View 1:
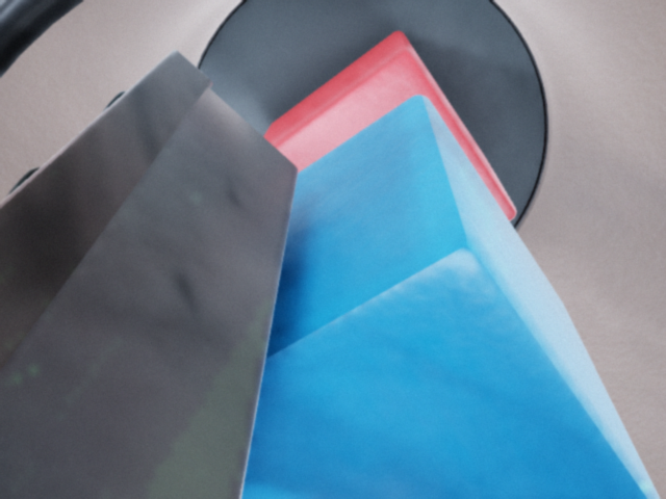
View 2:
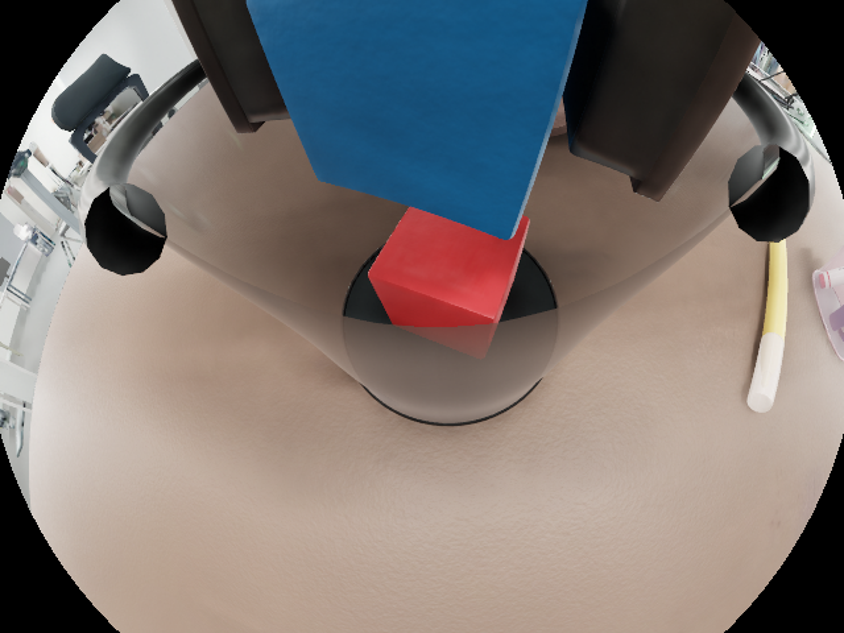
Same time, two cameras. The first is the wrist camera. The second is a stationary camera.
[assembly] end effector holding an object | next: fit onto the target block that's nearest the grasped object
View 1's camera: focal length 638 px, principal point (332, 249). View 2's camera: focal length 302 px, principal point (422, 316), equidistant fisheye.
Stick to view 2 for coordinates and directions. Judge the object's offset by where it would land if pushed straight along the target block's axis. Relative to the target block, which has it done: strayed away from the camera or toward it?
toward
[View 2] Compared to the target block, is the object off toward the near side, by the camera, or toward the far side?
Toward the near side, 1 mm.
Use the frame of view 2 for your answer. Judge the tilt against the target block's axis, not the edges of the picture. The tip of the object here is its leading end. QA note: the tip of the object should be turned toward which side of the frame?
Right
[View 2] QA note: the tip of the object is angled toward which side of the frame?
Left
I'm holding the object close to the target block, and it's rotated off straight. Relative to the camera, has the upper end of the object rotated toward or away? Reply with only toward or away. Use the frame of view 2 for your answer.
toward
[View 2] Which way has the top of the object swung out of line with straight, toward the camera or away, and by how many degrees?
Toward the camera, 4°
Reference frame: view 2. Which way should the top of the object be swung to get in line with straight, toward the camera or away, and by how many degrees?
Away from the camera, 4°
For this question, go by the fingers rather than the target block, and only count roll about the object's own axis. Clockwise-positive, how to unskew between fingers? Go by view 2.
-10°
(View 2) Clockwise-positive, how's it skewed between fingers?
+10°
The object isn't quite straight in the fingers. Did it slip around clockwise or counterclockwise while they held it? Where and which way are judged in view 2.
It slipped around clockwise, 10 degrees.
